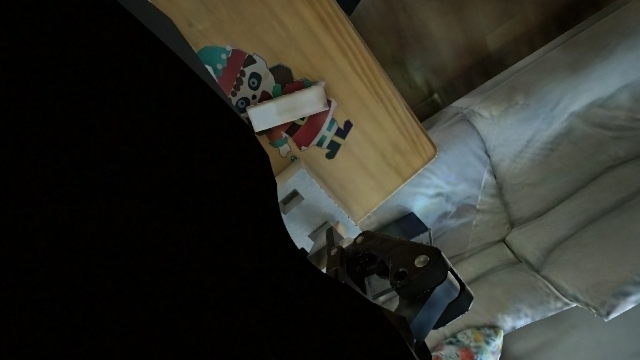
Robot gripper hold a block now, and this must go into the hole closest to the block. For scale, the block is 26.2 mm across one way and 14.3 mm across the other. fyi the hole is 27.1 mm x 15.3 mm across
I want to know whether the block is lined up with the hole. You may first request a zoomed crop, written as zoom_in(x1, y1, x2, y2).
zoom_in(260, 210, 380, 330)
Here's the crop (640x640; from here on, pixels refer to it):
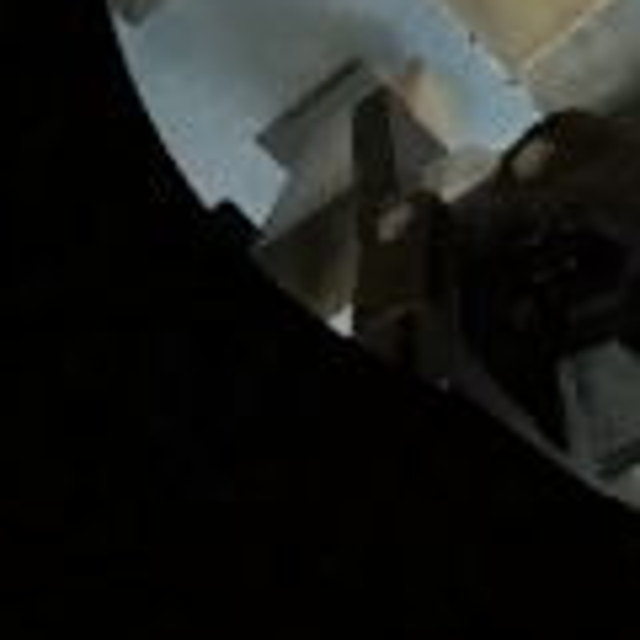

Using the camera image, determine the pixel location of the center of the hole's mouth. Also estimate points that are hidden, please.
(327, 120)

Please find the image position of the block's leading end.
(388, 120)

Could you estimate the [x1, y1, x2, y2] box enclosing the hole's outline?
[251, 55, 402, 184]

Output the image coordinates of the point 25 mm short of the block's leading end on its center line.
(375, 155)

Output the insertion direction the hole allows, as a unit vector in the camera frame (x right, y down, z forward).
[-0.14, -0.34, 0.93]

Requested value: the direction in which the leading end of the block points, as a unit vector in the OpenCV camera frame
[0.14, -0.04, 0.99]

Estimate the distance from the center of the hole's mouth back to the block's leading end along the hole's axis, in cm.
0.42

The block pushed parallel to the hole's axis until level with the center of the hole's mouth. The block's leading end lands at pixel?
(384, 109)

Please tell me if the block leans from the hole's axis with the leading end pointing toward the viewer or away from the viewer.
away

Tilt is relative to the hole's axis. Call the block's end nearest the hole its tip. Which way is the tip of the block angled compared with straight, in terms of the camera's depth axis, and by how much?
Away from the camera, 21.9°

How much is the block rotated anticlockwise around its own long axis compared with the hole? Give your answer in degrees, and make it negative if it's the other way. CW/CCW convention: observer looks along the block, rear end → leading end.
-3.1

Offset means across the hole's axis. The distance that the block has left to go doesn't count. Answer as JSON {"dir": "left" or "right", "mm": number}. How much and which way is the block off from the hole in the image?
{"dir": "right", "mm": 11.6}

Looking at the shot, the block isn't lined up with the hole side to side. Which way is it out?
Right

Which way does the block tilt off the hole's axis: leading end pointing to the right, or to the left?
right

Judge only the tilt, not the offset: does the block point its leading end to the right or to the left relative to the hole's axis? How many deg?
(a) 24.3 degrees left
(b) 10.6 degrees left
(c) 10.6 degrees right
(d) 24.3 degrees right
c
